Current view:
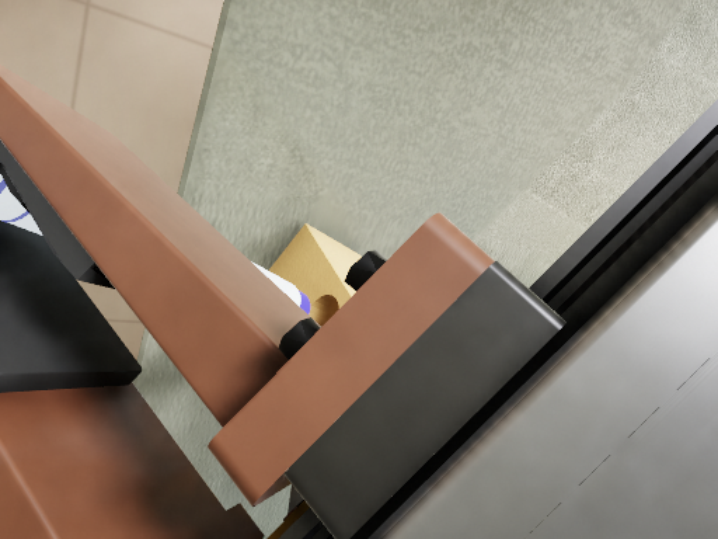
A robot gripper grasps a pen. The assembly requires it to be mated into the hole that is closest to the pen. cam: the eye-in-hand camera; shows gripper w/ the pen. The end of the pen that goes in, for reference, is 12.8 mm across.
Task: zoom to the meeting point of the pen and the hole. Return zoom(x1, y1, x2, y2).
zoom(240, 220, 390, 370)
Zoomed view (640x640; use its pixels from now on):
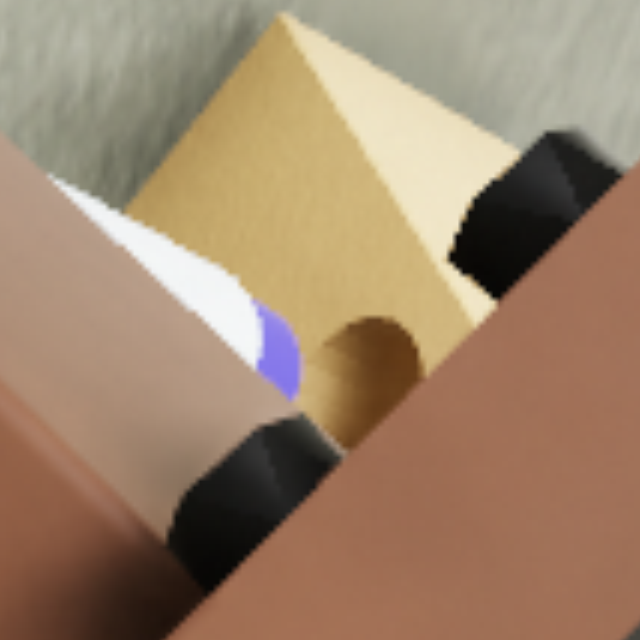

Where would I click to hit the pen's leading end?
(235, 377)

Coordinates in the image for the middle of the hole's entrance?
(347, 418)

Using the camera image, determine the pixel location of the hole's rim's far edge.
(288, 393)

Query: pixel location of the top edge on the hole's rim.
(391, 318)

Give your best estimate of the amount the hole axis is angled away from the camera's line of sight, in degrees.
53 degrees

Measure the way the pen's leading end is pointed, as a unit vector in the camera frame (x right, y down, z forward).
[0.36, 0.29, 0.88]

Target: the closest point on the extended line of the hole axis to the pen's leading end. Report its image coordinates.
(253, 377)

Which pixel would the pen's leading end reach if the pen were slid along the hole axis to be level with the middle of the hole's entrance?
(329, 418)

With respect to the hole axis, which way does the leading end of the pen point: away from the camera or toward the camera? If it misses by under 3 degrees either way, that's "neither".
away

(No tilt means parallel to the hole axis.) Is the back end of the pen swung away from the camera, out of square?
No

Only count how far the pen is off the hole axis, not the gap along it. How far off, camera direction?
2.1 mm too far from the camera.
